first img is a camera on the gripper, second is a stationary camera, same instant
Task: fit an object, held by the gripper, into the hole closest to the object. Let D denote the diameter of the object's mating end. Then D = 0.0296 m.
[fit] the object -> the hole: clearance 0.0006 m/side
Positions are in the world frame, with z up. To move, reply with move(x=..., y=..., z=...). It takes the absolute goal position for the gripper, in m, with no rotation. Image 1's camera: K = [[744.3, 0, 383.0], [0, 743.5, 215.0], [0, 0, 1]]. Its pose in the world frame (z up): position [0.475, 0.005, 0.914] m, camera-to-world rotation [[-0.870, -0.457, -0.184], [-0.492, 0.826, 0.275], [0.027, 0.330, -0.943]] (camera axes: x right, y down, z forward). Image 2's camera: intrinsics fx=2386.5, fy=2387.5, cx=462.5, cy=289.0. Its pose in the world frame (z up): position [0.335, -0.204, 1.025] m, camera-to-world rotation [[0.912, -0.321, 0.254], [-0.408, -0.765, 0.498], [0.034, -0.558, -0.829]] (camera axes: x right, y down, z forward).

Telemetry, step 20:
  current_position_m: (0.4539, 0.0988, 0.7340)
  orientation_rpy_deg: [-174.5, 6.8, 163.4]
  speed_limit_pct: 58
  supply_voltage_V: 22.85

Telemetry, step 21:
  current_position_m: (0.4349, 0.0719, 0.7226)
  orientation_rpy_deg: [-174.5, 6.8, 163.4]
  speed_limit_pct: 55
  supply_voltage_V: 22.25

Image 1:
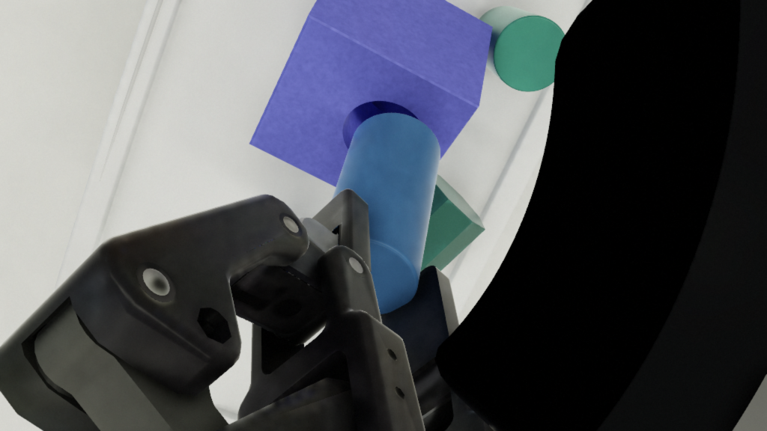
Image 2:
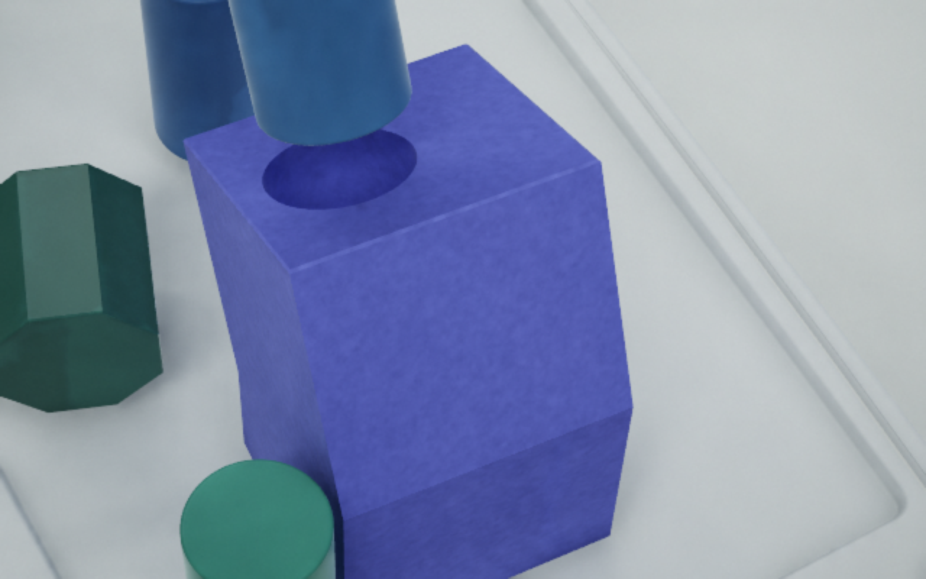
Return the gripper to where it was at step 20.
move(x=0.4539, y=0.0988, z=0.7340)
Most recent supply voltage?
22.25 V
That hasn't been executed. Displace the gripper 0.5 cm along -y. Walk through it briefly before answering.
Now at (0.4349, 0.0719, 0.7226)
Move by (0.0000, -0.0050, 0.0000)
x: 0.4349 + 0.0000 = 0.4349
y: 0.0719 - 0.0050 = 0.0669
z: 0.7226 + 0.0000 = 0.7226
Final answer: move(x=0.4349, y=0.0669, z=0.7226)
